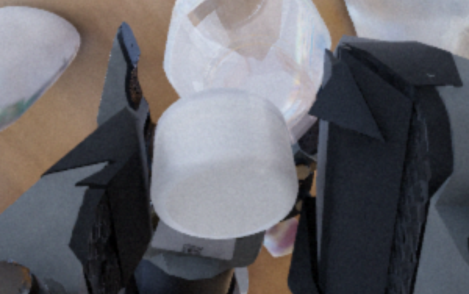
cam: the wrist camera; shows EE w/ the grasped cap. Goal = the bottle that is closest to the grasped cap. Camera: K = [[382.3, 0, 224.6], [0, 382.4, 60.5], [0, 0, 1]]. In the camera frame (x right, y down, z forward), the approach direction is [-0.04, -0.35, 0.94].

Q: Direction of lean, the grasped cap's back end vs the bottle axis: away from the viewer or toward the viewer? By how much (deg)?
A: 17° away
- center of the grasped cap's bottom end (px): (221, 135)
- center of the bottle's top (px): (272, 109)
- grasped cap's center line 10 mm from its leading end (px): (223, 172)
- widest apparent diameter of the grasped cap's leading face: 132 px
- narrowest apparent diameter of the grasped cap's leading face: 89 px
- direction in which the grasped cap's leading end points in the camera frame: [-0.05, -0.61, 0.79]
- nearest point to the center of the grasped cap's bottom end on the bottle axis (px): (279, 131)
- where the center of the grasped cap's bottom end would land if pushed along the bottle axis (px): (220, 113)
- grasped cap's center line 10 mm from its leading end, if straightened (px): (223, 161)
